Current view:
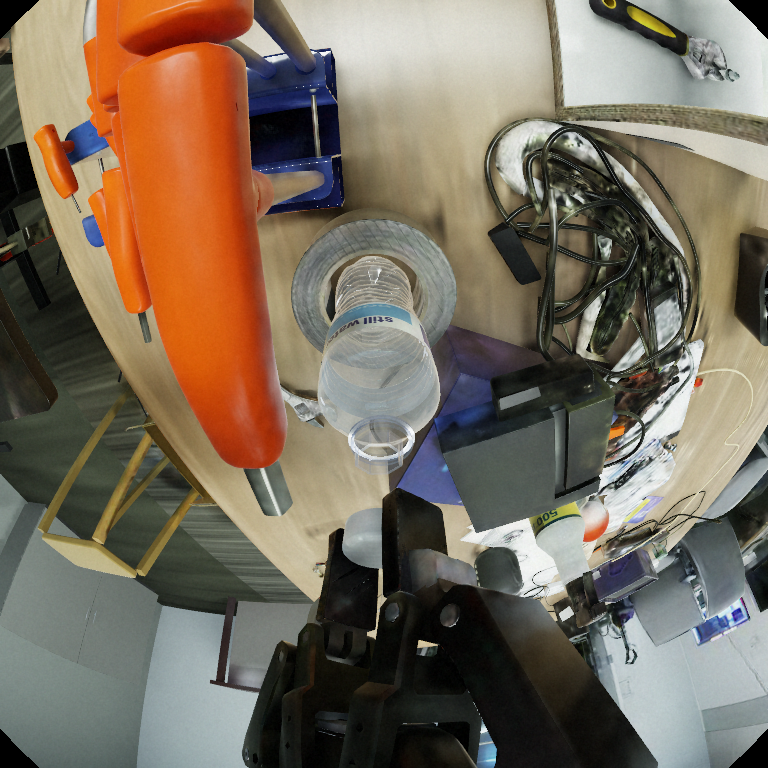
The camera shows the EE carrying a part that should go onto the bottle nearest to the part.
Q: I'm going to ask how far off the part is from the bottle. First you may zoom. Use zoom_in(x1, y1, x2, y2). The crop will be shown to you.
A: zoom_in(280, 410, 450, 580)
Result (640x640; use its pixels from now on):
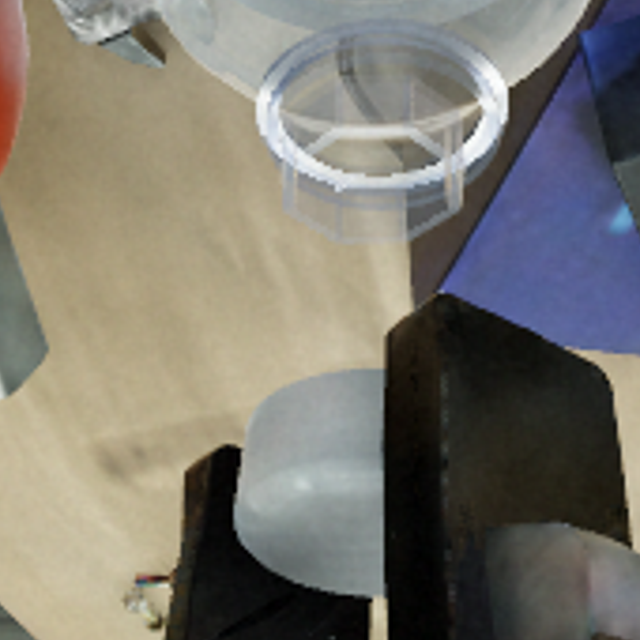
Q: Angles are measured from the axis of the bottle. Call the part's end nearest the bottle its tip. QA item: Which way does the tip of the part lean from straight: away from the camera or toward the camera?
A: The tip leans 3° away from the camera.
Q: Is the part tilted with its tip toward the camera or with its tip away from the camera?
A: It's tilted 3° with its tip away from the camera.
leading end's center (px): (383,444)
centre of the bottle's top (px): (371,188)
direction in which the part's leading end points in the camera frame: [0.01, -0.58, 0.82]
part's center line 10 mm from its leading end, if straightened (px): (386,536)
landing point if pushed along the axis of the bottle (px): (373,187)
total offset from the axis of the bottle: 0.000 m
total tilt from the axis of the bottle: 4 deg
